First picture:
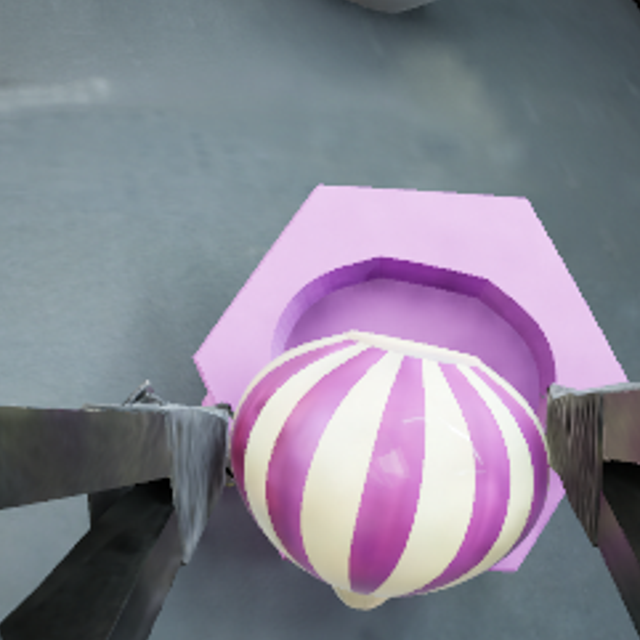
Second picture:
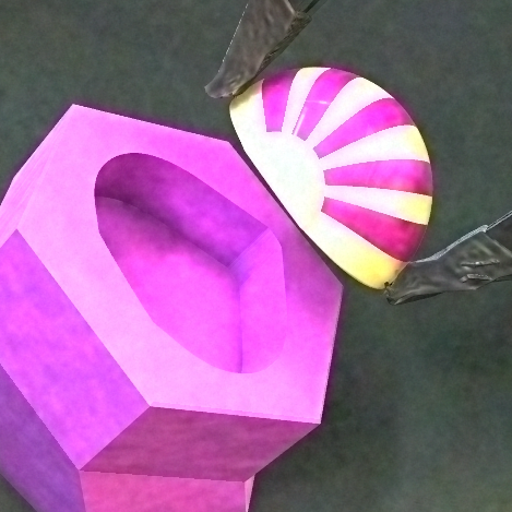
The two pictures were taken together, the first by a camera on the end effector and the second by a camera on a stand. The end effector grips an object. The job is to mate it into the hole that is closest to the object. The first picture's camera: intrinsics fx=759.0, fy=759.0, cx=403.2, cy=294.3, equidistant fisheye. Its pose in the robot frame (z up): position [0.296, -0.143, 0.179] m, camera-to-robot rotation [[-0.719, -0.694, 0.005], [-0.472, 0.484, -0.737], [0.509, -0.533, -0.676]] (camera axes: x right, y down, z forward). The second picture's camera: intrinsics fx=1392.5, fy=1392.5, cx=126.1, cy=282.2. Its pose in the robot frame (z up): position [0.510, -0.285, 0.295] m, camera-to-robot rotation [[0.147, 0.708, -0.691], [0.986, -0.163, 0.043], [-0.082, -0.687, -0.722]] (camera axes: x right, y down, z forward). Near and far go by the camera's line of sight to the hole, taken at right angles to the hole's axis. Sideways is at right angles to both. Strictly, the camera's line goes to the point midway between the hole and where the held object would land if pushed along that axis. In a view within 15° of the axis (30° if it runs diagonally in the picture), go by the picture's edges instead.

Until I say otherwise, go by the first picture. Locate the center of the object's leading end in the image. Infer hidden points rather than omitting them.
x=389, y=459
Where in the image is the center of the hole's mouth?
x=413, y=372
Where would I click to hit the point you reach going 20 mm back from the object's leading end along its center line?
x=388, y=493
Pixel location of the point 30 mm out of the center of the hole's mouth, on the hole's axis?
x=420, y=347
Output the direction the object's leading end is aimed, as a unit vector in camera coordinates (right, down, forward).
[-0.01, -0.04, 1.00]
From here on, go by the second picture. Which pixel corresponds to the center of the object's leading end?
x=306, y=196
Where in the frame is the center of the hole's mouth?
x=194, y=258
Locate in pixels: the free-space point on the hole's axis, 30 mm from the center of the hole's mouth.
x=271, y=182
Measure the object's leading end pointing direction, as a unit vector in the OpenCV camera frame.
[-0.68, 0.61, 0.41]
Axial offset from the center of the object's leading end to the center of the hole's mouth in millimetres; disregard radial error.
22.1 mm
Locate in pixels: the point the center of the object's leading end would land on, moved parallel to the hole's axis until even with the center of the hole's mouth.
x=250, y=249
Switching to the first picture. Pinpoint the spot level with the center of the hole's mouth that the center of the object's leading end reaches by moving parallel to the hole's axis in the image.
x=387, y=463
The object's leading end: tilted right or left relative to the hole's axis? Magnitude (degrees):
1° right
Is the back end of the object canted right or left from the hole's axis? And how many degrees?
1° left
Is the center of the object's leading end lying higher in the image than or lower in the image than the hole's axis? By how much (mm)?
19.2 mm lower
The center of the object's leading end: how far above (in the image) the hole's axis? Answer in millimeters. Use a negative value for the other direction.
-19.2
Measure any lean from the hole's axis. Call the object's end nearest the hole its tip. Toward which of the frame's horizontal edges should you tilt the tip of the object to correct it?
Toward the bottom edge
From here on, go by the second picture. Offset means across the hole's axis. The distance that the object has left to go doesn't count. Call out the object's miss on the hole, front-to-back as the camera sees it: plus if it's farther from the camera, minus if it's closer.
+18.4 mm
